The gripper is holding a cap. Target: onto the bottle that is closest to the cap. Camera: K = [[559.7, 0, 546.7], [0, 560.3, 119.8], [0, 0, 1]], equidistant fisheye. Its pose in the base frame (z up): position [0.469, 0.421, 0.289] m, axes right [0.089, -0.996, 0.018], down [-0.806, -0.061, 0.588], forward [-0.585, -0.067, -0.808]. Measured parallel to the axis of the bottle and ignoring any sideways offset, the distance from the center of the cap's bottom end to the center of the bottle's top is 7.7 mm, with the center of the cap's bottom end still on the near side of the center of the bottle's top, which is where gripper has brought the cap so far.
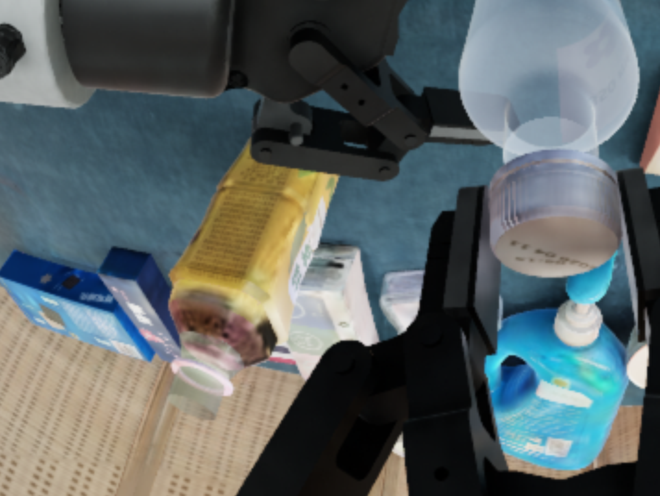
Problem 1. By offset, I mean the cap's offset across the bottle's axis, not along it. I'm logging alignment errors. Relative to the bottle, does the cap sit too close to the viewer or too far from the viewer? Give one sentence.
It sits too far from the viewer.

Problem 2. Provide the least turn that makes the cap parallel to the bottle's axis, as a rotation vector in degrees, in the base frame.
[-3, 11, 0]

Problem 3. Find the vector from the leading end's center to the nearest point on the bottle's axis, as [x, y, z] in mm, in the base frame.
[4.8, 1.0, 0.0]

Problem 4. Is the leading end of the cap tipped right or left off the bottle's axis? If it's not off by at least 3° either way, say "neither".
neither

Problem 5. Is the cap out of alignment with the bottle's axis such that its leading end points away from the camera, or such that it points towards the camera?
Towards

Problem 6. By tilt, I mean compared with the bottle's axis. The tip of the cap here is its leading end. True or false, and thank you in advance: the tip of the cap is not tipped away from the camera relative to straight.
True

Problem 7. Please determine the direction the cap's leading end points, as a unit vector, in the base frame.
[0.19, 0.05, -0.98]

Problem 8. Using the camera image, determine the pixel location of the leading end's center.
[553, 189]

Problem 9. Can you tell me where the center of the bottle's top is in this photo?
[550, 155]

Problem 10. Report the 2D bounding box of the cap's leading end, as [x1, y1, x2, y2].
[489, 148, 617, 223]

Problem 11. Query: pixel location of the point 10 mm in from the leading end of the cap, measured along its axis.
[555, 222]

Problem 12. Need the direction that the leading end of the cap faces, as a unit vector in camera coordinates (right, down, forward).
[-0.05, -0.73, 0.68]

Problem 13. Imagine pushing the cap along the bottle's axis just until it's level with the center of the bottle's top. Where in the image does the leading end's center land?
[552, 169]
